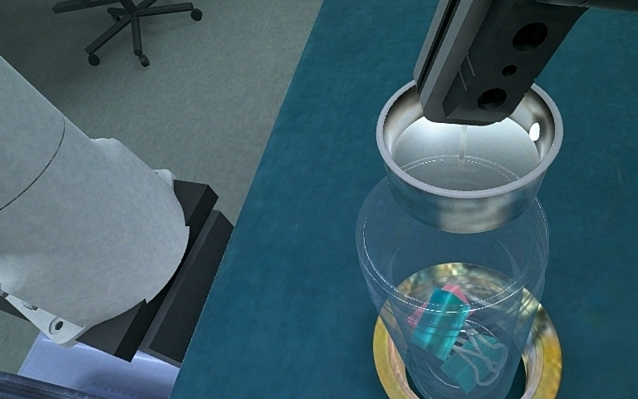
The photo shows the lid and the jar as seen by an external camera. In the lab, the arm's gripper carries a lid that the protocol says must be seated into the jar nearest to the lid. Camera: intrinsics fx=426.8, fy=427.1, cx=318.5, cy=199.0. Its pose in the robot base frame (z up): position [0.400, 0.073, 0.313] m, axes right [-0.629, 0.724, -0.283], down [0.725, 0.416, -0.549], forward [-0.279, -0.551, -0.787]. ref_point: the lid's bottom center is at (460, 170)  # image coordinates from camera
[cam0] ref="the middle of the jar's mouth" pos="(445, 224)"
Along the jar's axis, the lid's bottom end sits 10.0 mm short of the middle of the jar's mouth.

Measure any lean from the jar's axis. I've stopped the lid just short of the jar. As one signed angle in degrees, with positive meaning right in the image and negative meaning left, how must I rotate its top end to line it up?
-4°
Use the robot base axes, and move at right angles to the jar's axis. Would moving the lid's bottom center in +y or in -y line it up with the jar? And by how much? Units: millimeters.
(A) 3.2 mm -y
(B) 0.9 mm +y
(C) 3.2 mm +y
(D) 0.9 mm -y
C
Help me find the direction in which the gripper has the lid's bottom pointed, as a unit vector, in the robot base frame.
[0.05, -0.05, -1.00]
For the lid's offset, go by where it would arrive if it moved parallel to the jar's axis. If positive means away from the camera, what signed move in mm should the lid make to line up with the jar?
-14.4 mm
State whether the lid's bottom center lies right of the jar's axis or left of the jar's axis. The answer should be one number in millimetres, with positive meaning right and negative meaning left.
5.9
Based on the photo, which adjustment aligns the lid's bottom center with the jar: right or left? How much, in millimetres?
left, 5.9 mm
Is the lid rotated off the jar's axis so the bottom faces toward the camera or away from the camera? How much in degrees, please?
toward, 1°
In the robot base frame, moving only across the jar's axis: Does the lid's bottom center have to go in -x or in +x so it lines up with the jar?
+x
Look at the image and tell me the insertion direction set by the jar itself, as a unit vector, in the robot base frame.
[0.00, 0.00, -1.00]
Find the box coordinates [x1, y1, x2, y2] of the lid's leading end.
[387, 118, 540, 233]
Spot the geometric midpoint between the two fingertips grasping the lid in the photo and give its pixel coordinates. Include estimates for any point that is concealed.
(463, 82)
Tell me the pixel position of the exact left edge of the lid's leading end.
(387, 173)
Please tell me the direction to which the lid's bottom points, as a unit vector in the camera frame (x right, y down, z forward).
[0.22, 0.56, 0.80]
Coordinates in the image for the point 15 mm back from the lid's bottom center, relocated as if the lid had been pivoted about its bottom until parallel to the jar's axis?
(459, 140)
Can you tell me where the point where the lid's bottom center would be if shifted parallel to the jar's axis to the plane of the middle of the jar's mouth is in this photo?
(461, 188)
